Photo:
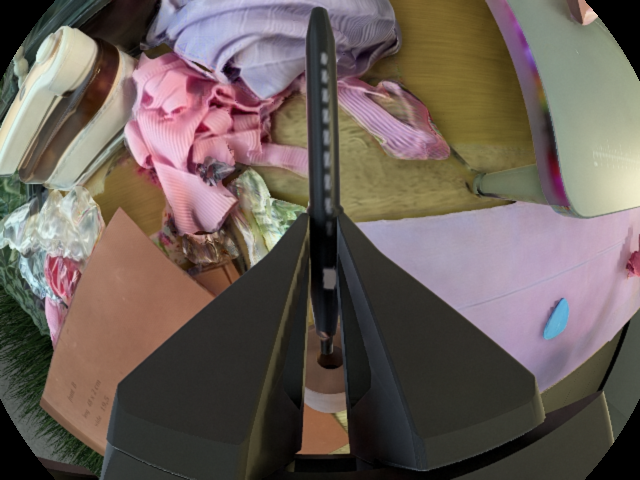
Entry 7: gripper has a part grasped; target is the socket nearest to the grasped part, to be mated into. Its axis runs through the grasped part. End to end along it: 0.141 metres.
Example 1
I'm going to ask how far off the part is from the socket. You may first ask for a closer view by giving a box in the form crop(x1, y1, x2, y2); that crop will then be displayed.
crop(290, 290, 390, 390)
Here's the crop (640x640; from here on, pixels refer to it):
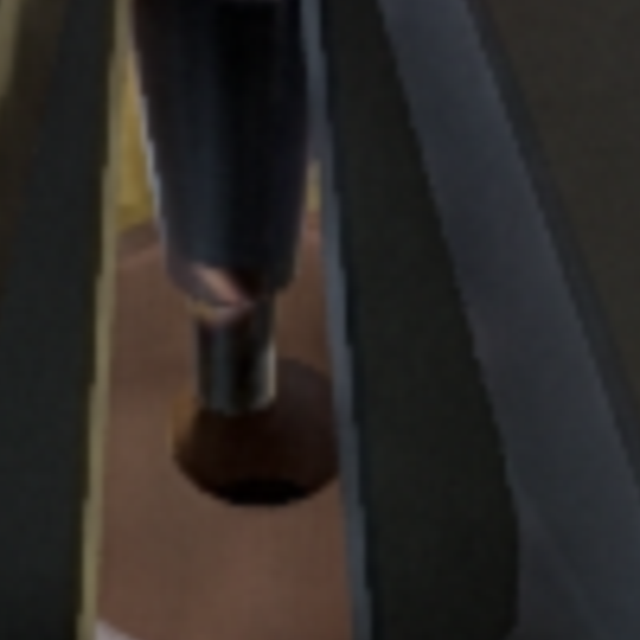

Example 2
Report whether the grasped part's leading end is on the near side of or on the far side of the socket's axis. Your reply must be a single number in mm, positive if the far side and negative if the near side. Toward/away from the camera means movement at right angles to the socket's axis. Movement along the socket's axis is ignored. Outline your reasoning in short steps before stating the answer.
Leading end at (234, 388), socket at (260, 429)
Gap along the axis ≈ 2.5 mm
Pushed straight in, it lands at (235, 406)
Its miss has a component of 24.1 px to the far side
Scale that way ≈ 11.81 px/mm
Offset = 24.1 / 11.81 = 2.0 mm
Answer: 2.0

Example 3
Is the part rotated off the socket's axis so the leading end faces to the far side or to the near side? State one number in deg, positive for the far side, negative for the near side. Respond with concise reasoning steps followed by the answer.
Leading end at (234, 388)
20 mm back along its center line: (231, 163)
If it were straight, that would be at (229, 225)
The difference has a component of 69.2 px to the far side
At about 12.51 px/mm, that's 69.2 / 12.51 = 5.5 mm
Its tail end leans asin(5.5 / 20) = 16° that way, so its leading end points to the near side
Answer: -16

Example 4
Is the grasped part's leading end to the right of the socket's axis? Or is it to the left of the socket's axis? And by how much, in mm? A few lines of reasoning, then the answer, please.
Leading end at (234, 388), socket at (260, 429)
Gap along the axis ≈ 2.5 mm
Pushed straight in, it lands at (235, 406)
Its miss has a component of 25.2 px left
Scale that way ≈ 14.06 px/mm
Offset = 25.2 / 14.06 = 1.8 mm
Answer: left, 1.8 mm
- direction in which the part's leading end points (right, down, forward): [0.03, 0.95, 0.30]
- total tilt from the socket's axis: 16 degrees
